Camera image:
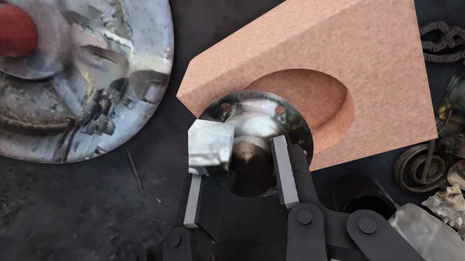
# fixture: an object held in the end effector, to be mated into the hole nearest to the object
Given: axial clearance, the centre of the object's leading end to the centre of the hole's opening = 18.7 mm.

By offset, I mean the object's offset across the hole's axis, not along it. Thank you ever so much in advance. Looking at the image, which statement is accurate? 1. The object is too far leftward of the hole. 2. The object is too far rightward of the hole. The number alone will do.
1
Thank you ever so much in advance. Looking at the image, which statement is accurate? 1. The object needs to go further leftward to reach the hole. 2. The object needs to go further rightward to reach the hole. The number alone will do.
2
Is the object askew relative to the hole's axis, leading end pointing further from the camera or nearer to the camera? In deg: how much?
Further, 19°
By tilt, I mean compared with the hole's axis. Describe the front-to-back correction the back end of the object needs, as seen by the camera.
Leaning away from the camera
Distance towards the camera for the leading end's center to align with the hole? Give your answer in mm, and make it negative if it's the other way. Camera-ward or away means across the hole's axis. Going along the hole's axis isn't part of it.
2.8
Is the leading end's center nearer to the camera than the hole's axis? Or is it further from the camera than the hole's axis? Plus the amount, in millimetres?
Further, 2.8 mm
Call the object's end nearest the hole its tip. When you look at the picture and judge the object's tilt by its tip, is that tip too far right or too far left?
The tip is too far right.
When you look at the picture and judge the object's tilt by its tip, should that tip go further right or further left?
The tip should go further left.
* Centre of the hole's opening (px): [291, 120]
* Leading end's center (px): [251, 145]
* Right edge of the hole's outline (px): [354, 119]
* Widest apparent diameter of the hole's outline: 124 px
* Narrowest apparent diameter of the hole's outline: 88 px
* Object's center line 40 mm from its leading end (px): [242, 189]
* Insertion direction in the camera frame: [0.10, -0.71, 0.69]
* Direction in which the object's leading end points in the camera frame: [0.17, -0.45, 0.88]
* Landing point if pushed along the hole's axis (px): [252, 123]
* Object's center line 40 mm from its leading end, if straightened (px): [247, 207]
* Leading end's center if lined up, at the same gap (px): [292, 142]
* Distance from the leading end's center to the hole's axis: 24.1 mm
